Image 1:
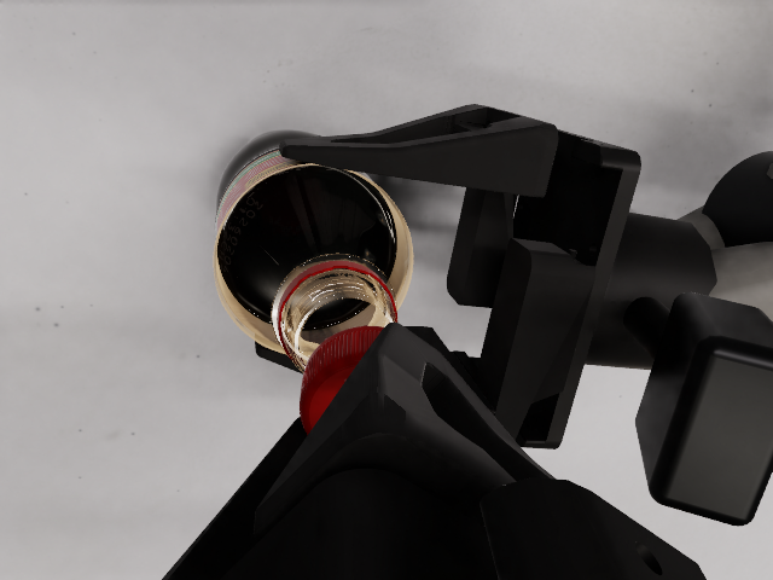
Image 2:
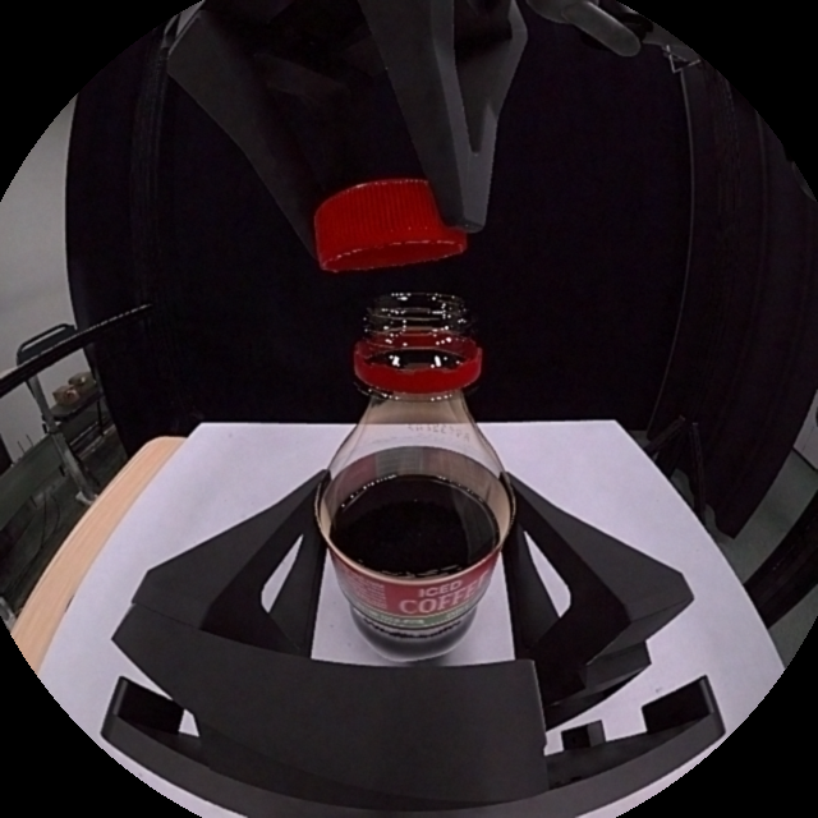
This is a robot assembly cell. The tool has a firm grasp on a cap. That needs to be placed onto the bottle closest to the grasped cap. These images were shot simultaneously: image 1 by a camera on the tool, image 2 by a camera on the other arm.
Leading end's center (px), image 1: (369, 382)
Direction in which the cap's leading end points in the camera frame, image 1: [-0.02, -0.44, 0.90]
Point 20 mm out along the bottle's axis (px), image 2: (418, 212)
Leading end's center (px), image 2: (393, 258)
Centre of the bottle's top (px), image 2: (418, 300)
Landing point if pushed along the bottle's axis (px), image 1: (361, 363)
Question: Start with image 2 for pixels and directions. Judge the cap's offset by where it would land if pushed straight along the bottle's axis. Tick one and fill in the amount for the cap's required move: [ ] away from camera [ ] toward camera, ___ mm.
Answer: Away from camera, 4.6 mm
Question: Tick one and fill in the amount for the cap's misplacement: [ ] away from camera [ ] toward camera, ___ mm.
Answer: Toward camera, 4.6 mm
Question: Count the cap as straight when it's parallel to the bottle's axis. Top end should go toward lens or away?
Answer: toward
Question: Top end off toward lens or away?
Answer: away
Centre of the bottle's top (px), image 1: (345, 342)
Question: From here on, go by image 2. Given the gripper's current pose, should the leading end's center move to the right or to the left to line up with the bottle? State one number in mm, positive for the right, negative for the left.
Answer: 5.2
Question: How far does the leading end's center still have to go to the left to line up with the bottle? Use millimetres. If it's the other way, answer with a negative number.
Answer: -5.2
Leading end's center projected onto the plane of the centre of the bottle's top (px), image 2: (394, 304)
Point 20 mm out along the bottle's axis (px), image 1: (361, 382)
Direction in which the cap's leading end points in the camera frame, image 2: [0.13, 0.94, 0.33]
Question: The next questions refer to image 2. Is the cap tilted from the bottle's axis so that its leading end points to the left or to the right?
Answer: Right
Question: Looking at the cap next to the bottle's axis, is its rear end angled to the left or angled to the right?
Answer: Left
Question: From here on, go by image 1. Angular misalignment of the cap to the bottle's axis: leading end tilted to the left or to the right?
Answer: Right
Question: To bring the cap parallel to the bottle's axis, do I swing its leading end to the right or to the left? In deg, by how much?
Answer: Left, 12.2°
